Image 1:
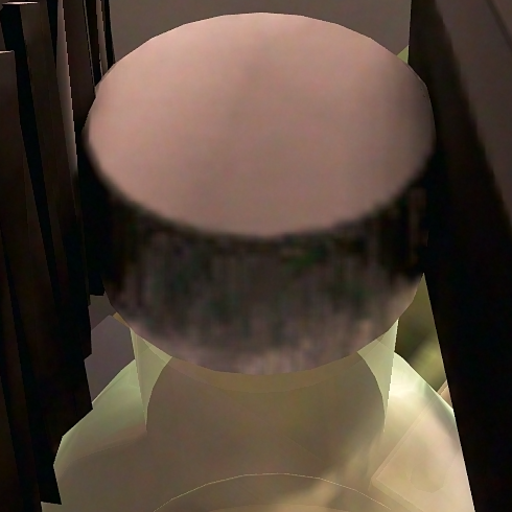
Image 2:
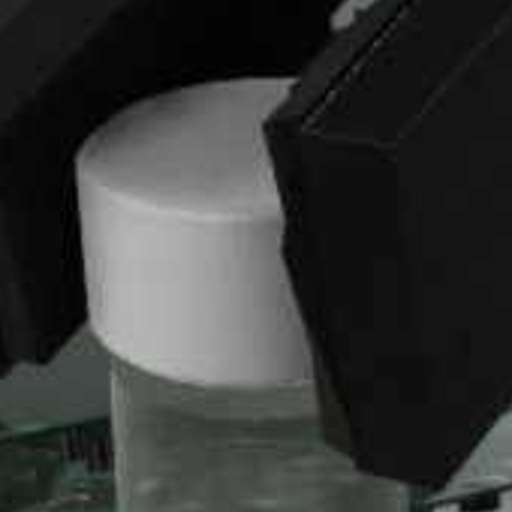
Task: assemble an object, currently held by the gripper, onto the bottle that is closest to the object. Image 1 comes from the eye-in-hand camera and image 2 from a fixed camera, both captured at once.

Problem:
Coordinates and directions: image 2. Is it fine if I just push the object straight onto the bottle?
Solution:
Yes. It's lined up and straight, so push it straight on.
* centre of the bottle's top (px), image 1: [263, 272]
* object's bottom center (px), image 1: [262, 248]
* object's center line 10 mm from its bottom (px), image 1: [261, 151]
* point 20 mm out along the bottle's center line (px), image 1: [260, 80]
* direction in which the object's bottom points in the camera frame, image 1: [-0.02, 0.76, 0.65]
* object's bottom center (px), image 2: [259, 314]
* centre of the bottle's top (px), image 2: [258, 353]
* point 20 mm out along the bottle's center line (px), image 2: [250, 99]
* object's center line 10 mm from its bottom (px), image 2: [251, 190]
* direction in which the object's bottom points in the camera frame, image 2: [0.08, 0.89, 0.44]
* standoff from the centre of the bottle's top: 3 mm
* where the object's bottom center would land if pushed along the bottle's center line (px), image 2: [260, 353]
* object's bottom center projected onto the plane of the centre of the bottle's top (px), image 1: [262, 274]
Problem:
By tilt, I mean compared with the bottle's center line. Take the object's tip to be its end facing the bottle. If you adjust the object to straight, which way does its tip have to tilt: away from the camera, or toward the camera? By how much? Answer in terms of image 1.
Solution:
Away from the camera, 2 degrees
